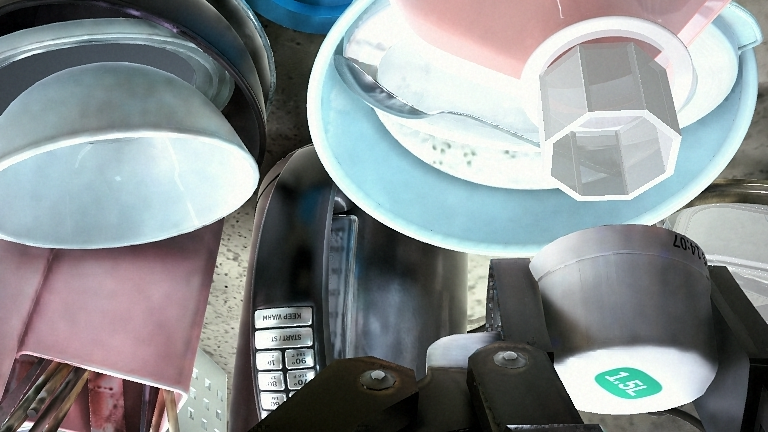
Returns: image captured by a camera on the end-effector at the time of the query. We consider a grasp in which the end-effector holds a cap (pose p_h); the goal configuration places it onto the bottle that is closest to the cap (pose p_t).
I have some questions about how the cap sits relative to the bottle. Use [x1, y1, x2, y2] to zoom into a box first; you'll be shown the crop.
[378, 42, 768, 432]
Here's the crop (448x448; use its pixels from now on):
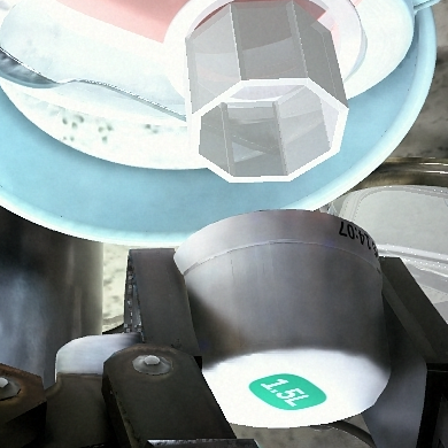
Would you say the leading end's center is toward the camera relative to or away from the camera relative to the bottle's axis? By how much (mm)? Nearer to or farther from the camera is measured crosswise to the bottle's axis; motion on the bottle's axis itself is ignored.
away, 11 mm
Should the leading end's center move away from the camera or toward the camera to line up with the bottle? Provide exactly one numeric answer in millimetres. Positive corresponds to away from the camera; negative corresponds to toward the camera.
-11
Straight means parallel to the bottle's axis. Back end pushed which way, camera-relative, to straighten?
Toward the camera.
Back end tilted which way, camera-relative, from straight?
Away from the camera.
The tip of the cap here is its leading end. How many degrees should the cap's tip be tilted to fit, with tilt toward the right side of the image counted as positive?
-2°
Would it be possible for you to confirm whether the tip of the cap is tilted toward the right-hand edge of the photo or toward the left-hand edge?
It is tilted toward the right-hand edge.
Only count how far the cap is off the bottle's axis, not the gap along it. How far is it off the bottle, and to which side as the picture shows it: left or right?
2 mm to the left
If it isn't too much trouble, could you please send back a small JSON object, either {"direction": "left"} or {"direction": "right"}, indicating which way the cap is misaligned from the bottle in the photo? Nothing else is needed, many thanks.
{"direction": "left"}
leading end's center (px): x=272, y=261
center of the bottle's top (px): x=266, y=133
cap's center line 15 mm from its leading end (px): x=282, y=348
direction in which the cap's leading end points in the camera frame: [0.05, -0.83, 0.55]
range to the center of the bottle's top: 16.7 cm
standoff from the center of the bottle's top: 17 mm
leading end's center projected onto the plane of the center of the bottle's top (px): x=260, y=181
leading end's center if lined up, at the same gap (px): x=280, y=215
